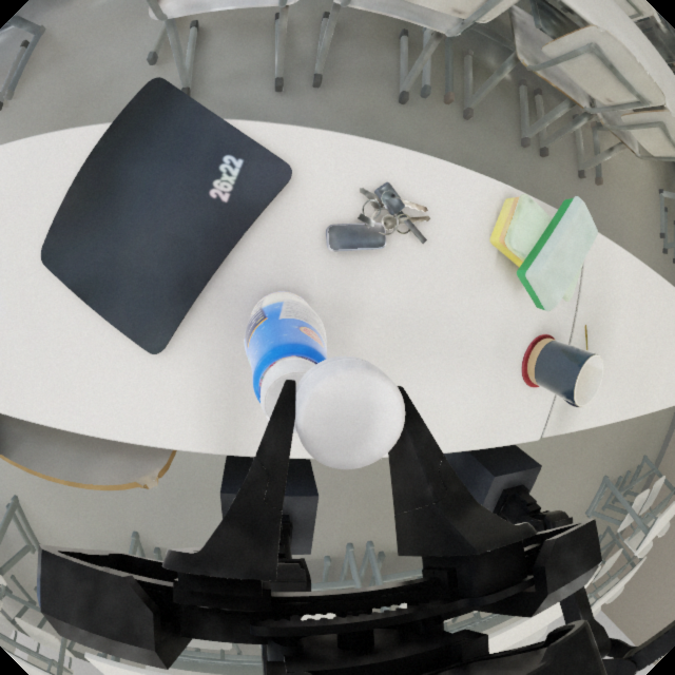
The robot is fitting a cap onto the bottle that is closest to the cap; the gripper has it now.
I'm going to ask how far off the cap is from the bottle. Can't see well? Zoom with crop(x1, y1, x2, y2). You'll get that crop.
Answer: crop(220, 270, 460, 510)
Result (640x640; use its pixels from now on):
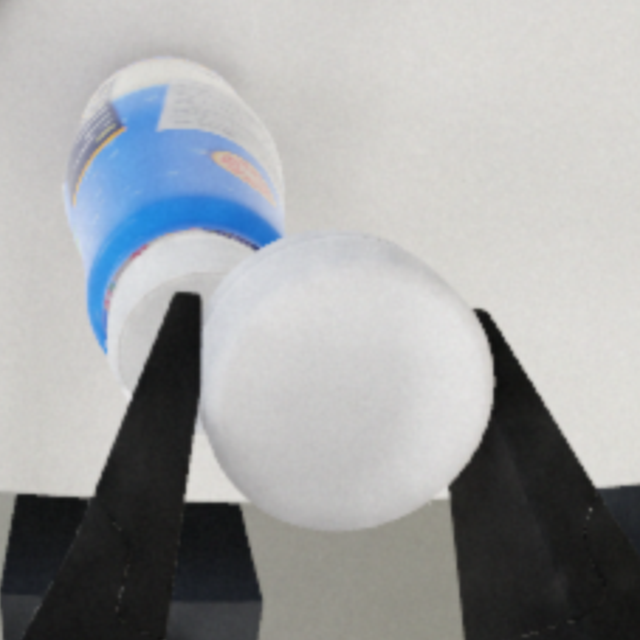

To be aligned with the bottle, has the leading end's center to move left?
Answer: yes

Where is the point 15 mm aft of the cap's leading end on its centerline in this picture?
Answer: (349, 393)

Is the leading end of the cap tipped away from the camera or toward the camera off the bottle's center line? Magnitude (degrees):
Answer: away, 6°

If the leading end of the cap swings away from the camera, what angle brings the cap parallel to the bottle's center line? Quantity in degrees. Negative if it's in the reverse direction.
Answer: -6

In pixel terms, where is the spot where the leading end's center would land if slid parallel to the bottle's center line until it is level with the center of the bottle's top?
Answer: (300, 309)

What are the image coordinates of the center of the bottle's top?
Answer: (205, 355)

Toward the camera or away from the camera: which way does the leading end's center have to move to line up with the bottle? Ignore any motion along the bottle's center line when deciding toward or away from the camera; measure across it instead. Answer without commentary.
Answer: away

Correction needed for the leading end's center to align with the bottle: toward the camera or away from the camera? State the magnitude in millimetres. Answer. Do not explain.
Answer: away, 2.5 mm

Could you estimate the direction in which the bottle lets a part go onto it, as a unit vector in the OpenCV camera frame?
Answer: [-0.20, -0.23, 0.95]

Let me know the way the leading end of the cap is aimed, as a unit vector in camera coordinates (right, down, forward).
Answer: [-0.20, -0.12, 0.97]

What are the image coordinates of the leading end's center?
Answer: (325, 357)

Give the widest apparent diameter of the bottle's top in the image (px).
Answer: 186 px

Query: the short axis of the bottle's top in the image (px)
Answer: 165 px
